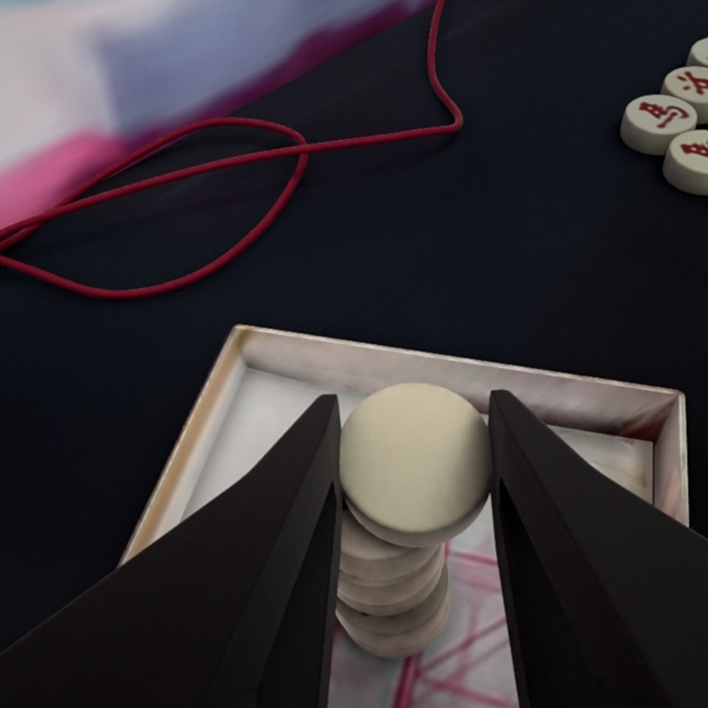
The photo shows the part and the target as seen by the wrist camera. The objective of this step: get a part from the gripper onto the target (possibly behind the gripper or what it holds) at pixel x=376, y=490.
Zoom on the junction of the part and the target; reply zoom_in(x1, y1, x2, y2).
zoom_in(200, 278, 630, 708)
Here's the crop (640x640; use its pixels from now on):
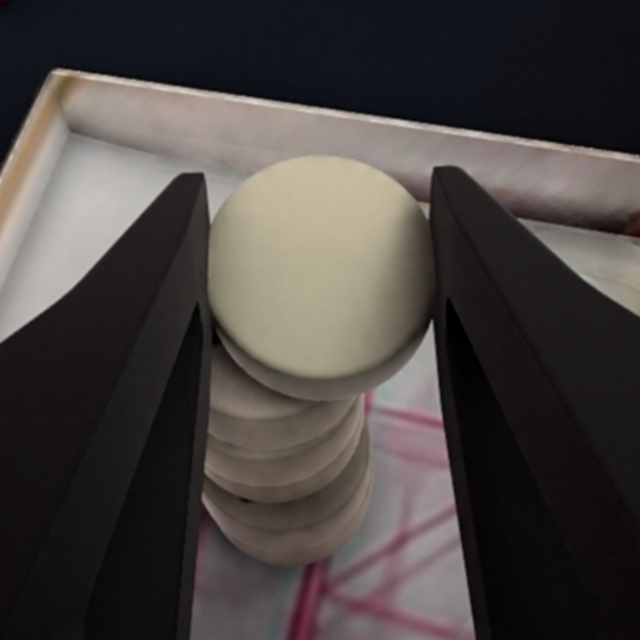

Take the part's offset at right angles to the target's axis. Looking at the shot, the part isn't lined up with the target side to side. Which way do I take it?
Left

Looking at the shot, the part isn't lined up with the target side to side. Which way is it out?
Right

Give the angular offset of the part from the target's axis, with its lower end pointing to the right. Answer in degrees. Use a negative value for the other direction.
+0.6

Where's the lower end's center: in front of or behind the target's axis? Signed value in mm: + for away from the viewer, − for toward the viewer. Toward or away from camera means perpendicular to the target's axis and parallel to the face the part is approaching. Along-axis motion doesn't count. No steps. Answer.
-0.4

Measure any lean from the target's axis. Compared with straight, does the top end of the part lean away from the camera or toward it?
toward

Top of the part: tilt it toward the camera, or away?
Away

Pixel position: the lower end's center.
(320, 291)

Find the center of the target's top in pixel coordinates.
(262, 315)

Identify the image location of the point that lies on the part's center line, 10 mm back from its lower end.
(319, 260)

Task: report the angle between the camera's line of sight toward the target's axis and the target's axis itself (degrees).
27.8°

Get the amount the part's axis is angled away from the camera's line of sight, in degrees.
19.4°

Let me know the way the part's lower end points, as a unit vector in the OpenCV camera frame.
[0.08, 0.48, 0.87]

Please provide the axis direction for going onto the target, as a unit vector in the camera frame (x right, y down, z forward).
[0.08, 0.62, 0.78]

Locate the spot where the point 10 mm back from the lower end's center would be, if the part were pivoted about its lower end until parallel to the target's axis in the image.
(319, 247)

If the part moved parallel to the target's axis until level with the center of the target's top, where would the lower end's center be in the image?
(321, 315)

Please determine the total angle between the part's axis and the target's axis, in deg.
9.5°
